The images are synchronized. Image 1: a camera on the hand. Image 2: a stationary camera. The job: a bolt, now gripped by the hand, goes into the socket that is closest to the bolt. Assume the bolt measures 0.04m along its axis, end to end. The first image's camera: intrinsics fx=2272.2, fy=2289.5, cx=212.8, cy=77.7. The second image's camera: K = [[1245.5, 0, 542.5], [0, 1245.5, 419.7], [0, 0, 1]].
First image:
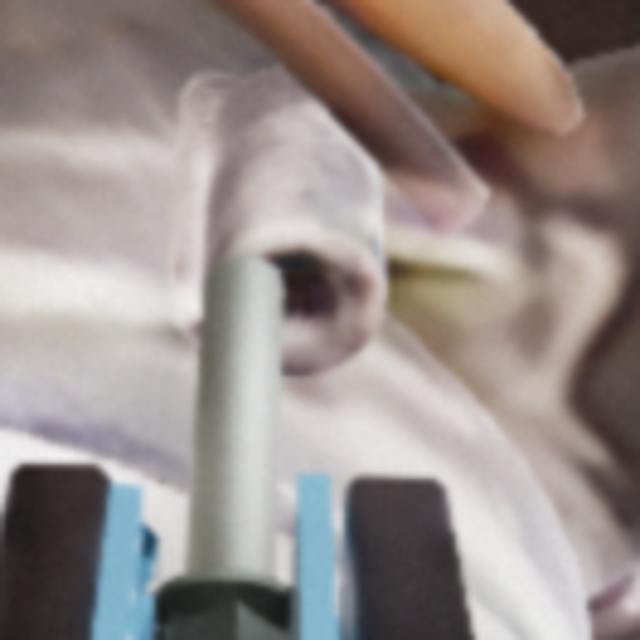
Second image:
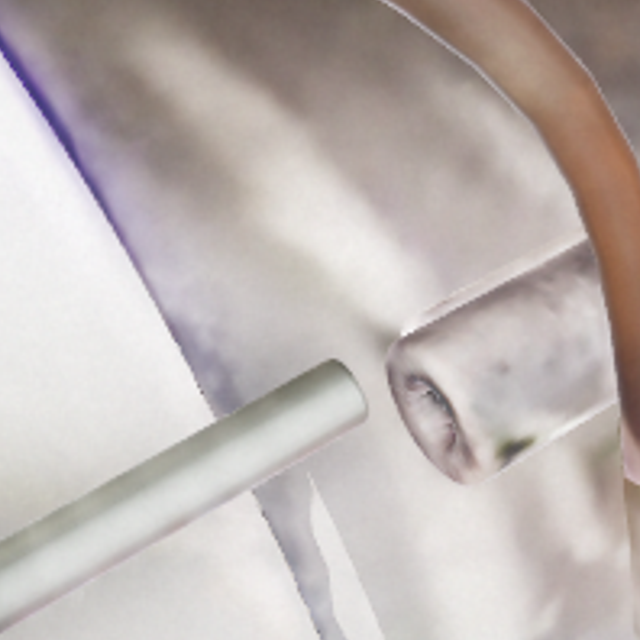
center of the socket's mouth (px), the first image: (292, 304)
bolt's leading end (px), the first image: (243, 280)
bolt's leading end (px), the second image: (353, 387)
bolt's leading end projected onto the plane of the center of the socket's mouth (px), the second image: (425, 350)
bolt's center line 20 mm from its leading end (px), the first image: (234, 473)
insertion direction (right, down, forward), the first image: [0.05, -0.49, 0.87]
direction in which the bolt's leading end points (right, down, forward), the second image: [0.80, -0.49, 0.35]
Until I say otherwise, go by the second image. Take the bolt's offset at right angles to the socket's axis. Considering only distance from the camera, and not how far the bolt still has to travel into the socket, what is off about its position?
It is too close to the camera
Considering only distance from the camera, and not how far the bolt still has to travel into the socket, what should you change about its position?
Move it farther from the camera
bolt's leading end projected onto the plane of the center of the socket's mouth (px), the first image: (247, 228)
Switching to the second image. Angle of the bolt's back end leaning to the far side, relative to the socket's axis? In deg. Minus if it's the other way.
6
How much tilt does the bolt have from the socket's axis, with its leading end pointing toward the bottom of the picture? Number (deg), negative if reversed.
-2
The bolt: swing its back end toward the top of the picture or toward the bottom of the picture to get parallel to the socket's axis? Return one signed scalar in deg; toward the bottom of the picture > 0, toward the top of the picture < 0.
-2
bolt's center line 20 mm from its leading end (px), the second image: (127, 514)
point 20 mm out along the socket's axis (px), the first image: (286, 466)
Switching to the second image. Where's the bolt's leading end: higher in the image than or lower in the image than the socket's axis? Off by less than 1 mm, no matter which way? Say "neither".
higher
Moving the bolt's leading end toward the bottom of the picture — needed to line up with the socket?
yes
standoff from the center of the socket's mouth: 7.1 mm
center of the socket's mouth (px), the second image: (431, 416)
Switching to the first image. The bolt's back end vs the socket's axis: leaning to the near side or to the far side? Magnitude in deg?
6 degrees to the far side
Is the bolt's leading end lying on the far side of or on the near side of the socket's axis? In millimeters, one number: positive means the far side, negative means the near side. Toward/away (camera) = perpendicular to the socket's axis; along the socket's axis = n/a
-6.9
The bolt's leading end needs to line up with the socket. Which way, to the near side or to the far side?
far side
